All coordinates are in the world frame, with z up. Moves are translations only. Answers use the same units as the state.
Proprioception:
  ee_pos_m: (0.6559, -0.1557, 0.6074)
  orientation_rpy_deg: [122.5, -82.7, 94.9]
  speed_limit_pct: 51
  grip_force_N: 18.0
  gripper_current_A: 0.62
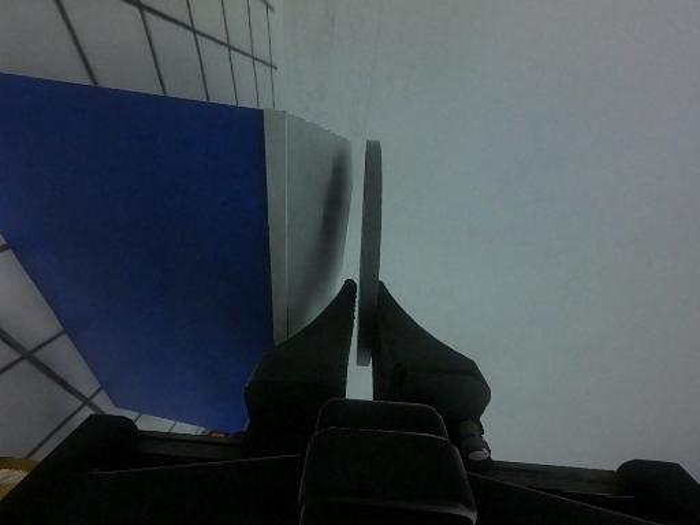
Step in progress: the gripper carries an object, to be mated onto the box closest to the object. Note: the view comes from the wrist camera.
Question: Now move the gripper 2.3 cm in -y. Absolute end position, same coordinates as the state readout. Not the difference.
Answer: (0.6559, -0.1787, 0.6074)
